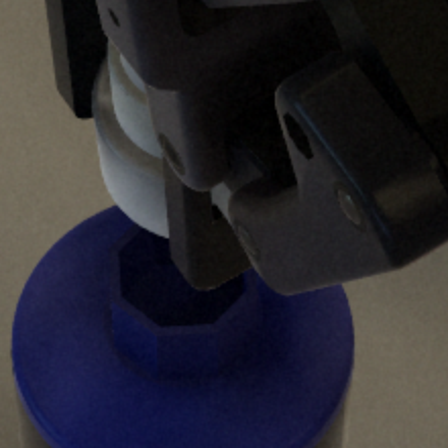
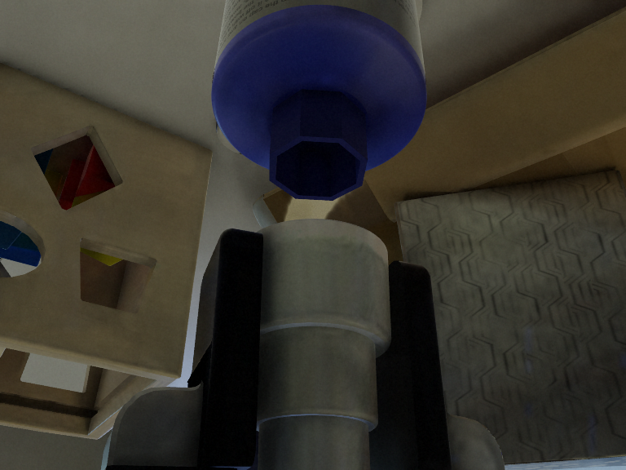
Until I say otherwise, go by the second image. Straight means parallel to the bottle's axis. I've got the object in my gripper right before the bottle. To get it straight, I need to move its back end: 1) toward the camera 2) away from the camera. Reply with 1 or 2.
1
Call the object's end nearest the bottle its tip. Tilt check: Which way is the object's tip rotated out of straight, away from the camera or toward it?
The tip is rotated 4.3° toward the camera.
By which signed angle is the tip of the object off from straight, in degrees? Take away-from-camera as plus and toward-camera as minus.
-4.3°
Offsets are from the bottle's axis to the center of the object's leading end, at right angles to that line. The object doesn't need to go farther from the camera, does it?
Yes, it does.
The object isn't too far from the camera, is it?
No, it isn't.
